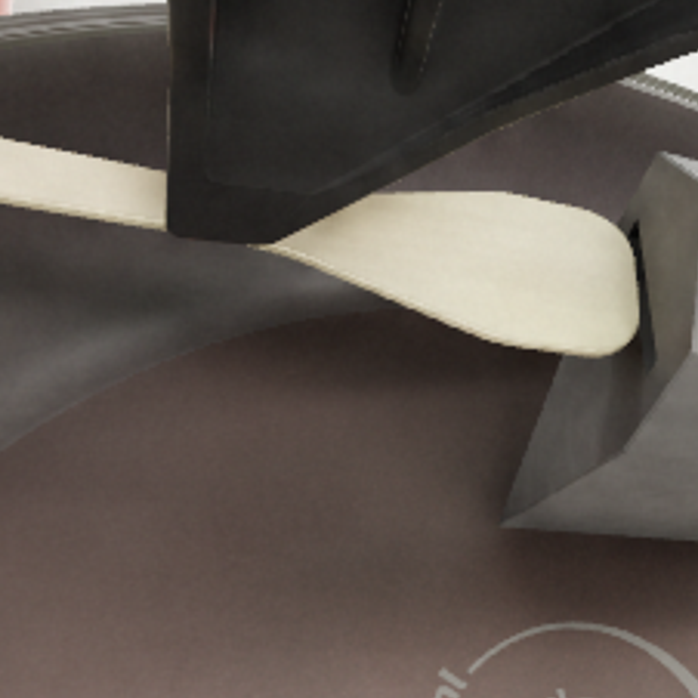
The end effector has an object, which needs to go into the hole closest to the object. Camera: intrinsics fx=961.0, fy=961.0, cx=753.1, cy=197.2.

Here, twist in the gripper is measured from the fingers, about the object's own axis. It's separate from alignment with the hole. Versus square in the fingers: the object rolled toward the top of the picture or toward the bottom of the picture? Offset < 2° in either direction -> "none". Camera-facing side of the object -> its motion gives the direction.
Down
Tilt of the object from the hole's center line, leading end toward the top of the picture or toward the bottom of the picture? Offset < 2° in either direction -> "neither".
neither
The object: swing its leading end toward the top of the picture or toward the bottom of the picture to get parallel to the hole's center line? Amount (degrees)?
1° down
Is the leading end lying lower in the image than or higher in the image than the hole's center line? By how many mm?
0.5 mm higher
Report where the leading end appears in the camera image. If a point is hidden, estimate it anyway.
(635, 288)
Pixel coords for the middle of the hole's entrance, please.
(641, 292)
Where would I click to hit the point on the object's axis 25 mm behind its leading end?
(481, 259)
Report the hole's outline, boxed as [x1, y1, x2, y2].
[627, 217, 657, 377]
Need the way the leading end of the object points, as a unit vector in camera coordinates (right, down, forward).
[0.87, 0.21, 0.44]
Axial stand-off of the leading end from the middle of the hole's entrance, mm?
0.9 mm
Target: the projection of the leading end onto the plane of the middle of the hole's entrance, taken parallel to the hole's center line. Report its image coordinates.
(640, 289)
